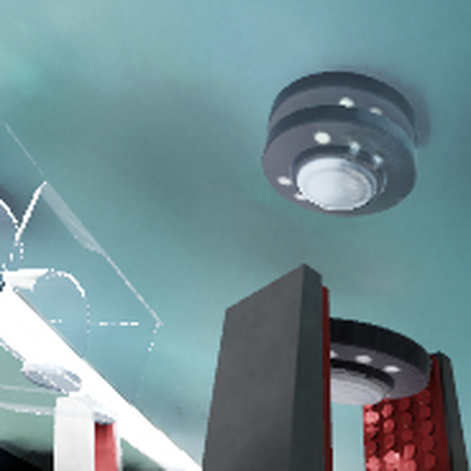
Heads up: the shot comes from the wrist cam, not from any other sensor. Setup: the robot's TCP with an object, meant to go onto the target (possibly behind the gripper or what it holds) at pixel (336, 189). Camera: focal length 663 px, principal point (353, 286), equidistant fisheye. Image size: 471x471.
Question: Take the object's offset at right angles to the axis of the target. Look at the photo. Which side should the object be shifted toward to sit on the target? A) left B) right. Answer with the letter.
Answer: A
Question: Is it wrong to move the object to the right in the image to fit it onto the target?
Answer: Yes
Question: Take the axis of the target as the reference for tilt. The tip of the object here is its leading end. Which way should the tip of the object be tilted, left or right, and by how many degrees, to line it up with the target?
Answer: Left, 3 degrees
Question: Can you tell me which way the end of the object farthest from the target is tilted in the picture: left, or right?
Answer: Left
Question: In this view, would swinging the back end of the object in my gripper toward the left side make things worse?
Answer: Yes
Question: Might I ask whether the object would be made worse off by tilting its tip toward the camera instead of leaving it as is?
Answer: Yes
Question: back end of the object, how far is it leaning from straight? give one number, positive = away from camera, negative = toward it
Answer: +3°
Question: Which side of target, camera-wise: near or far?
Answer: Far.
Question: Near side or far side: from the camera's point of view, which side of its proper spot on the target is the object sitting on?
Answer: Far side
